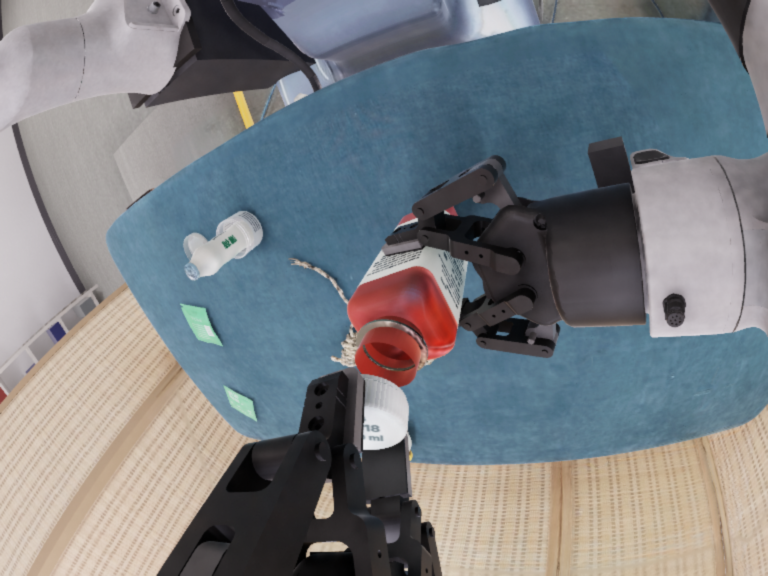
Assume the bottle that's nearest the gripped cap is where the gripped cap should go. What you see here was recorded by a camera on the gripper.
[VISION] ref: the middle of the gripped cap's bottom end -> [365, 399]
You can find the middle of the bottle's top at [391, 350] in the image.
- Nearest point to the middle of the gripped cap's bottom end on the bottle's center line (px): [367, 408]
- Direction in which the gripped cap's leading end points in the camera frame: [0.08, -0.57, 0.82]
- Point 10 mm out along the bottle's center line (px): [386, 362]
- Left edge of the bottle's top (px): [356, 336]
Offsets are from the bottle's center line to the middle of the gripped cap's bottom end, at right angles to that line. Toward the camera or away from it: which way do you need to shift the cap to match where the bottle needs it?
Away
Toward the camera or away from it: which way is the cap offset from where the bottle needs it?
Toward
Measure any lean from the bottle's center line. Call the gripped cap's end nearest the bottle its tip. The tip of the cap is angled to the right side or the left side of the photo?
It is angled to the left side.
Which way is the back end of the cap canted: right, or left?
It's canted right.
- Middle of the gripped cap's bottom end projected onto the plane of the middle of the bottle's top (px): [389, 341]
